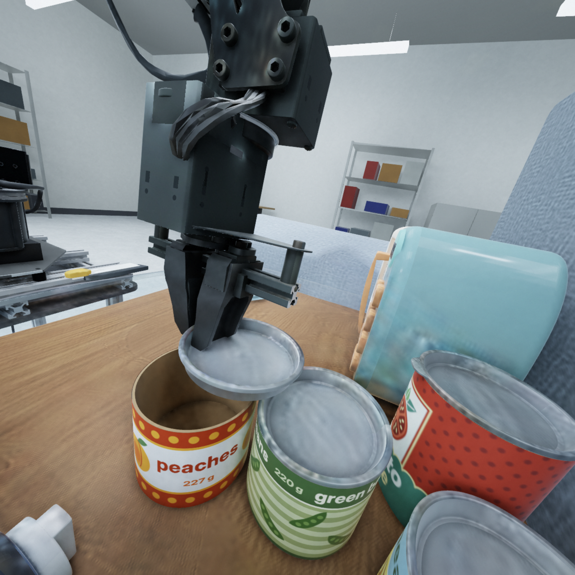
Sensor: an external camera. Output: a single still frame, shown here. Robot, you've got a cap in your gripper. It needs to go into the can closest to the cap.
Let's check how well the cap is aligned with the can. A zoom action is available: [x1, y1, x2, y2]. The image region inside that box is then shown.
[100, 190, 430, 520]
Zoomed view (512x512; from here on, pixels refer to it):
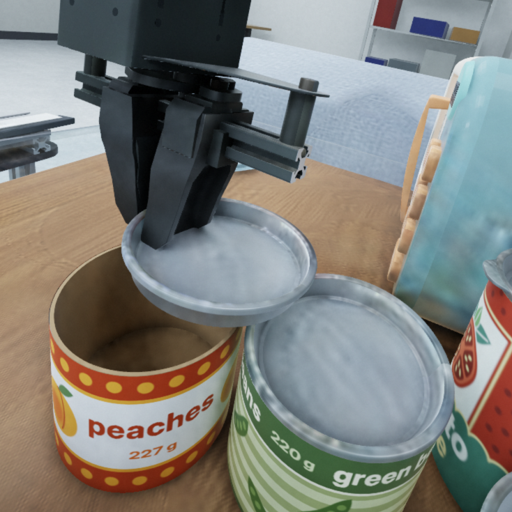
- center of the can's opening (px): [157, 292]
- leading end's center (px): [221, 262]
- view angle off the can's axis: 48°
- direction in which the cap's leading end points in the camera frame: [-0.24, 0.93, 0.28]
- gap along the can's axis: 14.9 mm
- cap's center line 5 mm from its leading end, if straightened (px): [222, 250]
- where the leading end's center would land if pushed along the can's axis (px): [216, 294]
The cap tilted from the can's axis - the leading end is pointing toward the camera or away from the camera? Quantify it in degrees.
toward, 2°
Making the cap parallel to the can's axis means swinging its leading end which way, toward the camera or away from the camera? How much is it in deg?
away, 2°
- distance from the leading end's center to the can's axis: 21.0 mm
